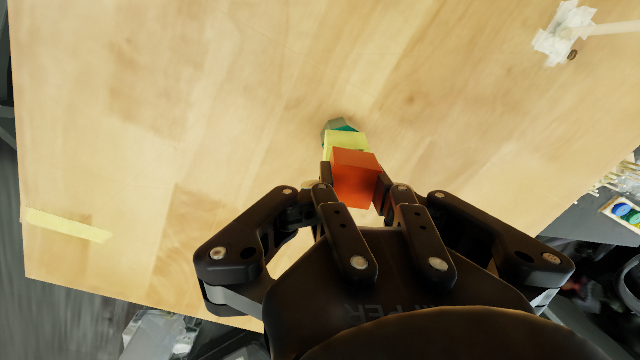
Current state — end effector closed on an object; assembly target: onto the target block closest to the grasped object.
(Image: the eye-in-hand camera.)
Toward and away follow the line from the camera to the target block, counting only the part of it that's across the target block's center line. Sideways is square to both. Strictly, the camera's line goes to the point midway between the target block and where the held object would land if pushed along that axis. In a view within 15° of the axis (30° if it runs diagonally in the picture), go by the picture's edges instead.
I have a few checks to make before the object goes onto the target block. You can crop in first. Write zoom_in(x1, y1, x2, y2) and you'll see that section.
zoom_in(290, 140, 390, 240)
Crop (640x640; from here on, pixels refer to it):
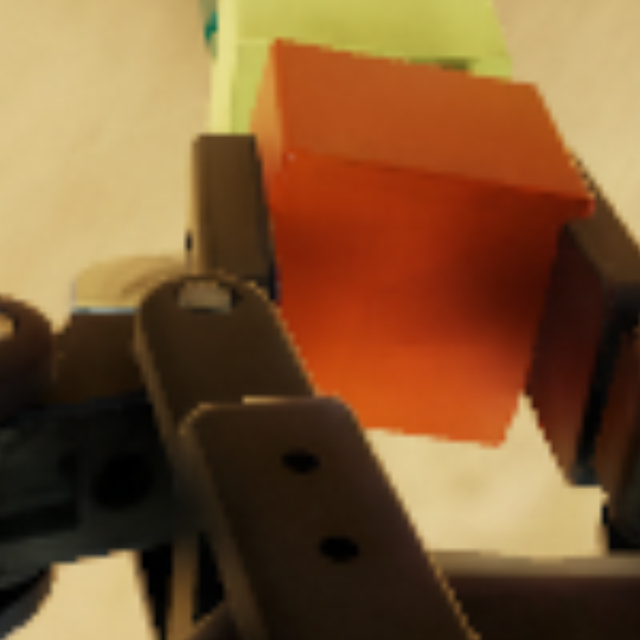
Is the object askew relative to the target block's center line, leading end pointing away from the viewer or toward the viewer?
toward
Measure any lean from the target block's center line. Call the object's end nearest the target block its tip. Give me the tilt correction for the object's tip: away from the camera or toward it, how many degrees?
Away from the camera, 5°
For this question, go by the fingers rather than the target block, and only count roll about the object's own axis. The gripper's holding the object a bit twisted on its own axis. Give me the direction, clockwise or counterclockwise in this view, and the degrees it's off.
Clockwise, 9°
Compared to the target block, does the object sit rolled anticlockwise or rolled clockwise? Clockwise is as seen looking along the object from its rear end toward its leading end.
clockwise
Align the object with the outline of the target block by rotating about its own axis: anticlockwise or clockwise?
anticlockwise
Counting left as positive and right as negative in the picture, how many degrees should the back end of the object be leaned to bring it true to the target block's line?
-3°
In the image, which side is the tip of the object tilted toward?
Right
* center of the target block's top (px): x=361, y=157
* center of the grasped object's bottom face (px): x=372, y=177
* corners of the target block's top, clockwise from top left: x=235, y=39, x=518, y=58, x=478, y=267, x=213, y=251
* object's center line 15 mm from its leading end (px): x=390, y=244
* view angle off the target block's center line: 24°
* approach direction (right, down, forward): [-0.04, -0.45, 0.89]
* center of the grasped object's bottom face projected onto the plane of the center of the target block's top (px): x=364, y=158
